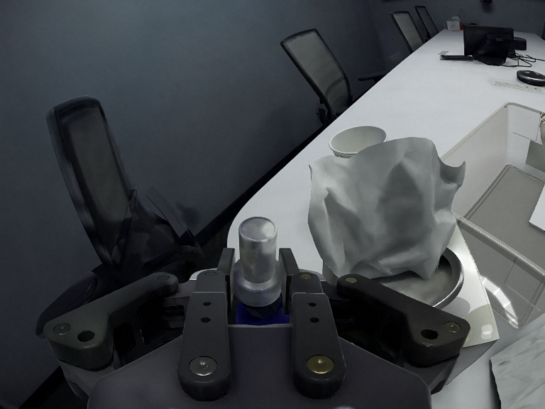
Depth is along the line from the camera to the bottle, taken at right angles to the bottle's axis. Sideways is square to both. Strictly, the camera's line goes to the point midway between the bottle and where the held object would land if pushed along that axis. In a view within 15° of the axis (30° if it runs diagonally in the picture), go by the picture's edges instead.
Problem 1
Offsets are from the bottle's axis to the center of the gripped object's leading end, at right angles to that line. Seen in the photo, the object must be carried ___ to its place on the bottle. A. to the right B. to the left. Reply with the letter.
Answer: B
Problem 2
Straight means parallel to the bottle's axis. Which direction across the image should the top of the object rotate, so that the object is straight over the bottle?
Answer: Left
